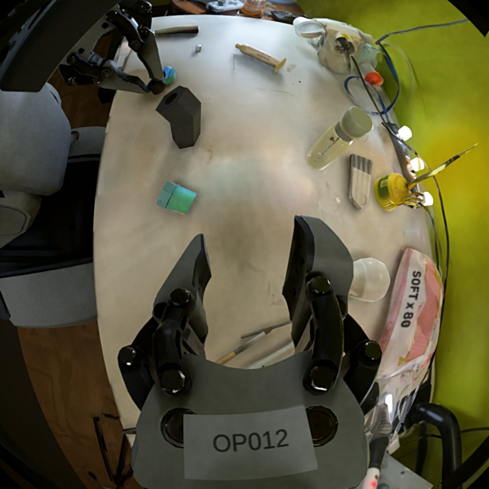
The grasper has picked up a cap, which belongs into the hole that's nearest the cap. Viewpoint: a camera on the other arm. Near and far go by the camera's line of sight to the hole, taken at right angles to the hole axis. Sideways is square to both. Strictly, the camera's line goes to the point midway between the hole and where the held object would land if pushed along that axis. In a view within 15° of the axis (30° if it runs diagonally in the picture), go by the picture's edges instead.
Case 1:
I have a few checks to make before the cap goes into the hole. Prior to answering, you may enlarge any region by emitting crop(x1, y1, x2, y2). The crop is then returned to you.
crop(120, 60, 220, 160)
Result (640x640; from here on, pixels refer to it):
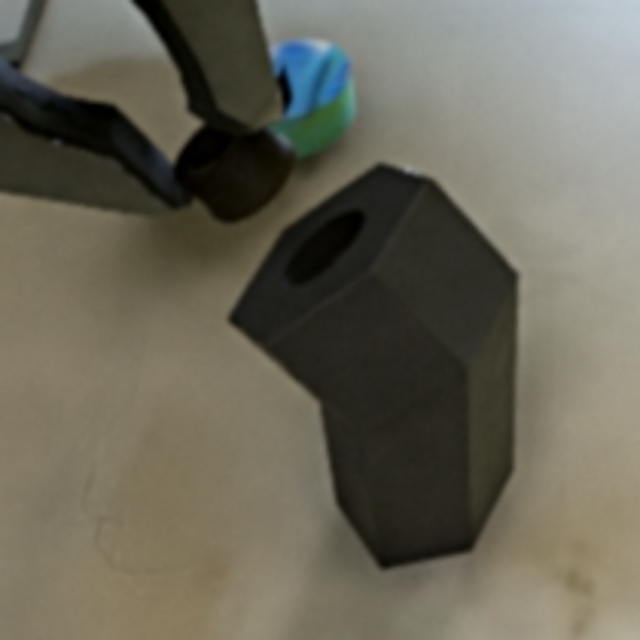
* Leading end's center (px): (255, 183)
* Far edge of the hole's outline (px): (310, 235)
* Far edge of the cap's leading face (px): (237, 166)
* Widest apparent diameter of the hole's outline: 107 px
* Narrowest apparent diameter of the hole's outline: 36 px
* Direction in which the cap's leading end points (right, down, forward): [0.35, 0.07, 0.93]
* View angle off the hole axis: 69°
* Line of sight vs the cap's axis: 60°
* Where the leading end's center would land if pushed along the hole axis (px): (328, 253)

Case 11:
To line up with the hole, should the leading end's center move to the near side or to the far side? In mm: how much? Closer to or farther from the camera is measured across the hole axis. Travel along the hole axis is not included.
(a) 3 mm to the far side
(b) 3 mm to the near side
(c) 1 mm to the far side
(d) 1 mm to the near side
a

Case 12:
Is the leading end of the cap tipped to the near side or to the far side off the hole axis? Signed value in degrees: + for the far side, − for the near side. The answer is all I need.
12

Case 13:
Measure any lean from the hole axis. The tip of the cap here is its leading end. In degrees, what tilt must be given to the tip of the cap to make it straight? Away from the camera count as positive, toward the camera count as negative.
-12°
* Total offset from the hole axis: 3 mm
